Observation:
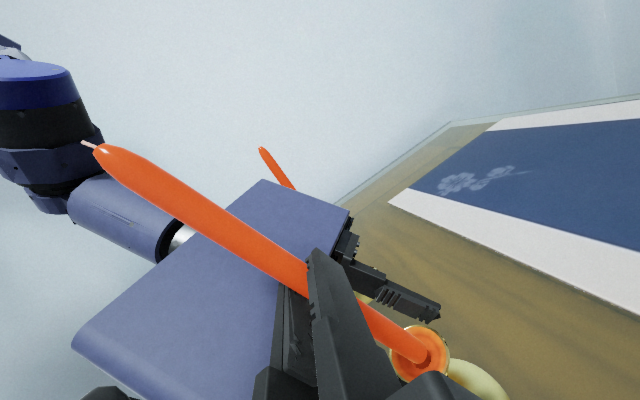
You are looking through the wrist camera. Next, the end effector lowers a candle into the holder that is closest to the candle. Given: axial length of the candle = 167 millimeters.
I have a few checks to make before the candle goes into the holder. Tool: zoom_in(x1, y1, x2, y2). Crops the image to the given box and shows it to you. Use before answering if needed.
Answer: zoom_in(370, 270, 500, 400)
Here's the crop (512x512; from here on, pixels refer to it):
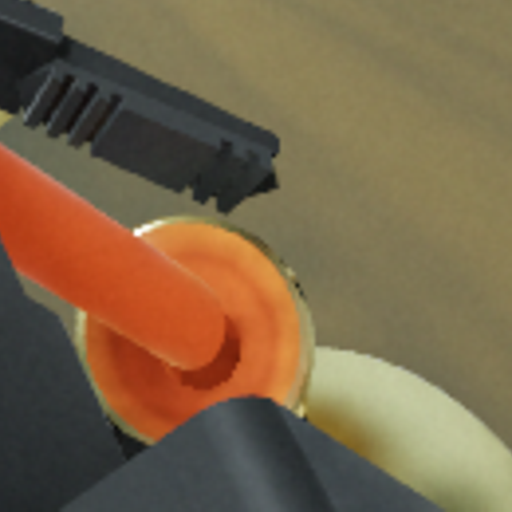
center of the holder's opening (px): [184, 324]
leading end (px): [189, 322]
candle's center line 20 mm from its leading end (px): [103, 268]
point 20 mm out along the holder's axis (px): [127, 242]
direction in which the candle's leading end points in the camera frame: [0.71, 0.60, 0.36]
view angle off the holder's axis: 34 degrees
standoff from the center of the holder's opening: 10.6 mm
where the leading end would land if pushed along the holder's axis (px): [219, 366]
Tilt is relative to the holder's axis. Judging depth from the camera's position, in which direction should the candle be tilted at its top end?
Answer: Away from the camera's position
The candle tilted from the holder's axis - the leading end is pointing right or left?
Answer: right
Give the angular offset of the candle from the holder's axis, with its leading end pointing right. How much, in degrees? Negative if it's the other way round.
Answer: +15
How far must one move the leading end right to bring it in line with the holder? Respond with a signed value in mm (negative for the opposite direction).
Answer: -0.7
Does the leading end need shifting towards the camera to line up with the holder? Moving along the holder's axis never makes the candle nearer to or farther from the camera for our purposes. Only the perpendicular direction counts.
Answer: no
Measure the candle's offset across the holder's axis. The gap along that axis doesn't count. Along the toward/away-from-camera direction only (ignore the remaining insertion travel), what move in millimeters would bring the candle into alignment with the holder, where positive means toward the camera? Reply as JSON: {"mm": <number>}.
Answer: {"mm": -7.4}
